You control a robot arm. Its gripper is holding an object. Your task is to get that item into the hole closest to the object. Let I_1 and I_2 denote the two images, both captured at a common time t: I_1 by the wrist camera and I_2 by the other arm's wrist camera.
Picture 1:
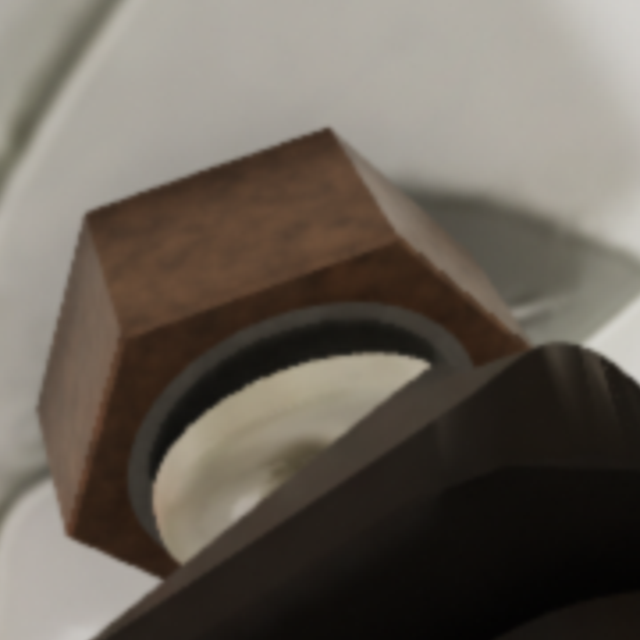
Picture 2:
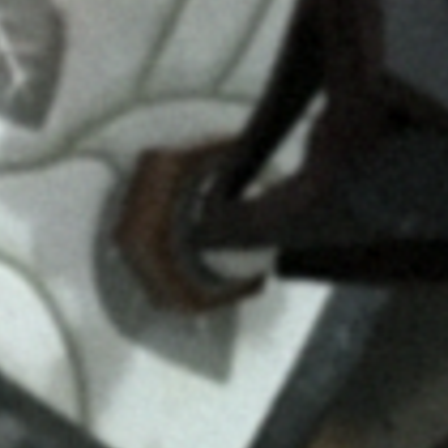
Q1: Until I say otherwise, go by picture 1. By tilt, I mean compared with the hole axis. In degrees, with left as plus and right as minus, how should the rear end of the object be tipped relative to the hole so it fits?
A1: -3°

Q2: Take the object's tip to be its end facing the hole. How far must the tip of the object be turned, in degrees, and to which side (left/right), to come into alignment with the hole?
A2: 3 degrees, left

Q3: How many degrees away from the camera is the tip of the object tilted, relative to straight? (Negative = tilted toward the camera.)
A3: -8°

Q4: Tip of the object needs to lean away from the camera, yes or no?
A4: Yes

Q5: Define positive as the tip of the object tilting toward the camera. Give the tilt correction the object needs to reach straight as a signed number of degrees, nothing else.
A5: -8

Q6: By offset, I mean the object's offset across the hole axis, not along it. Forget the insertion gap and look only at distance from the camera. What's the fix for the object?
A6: Move it away from the camera.

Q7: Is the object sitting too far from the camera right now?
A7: No
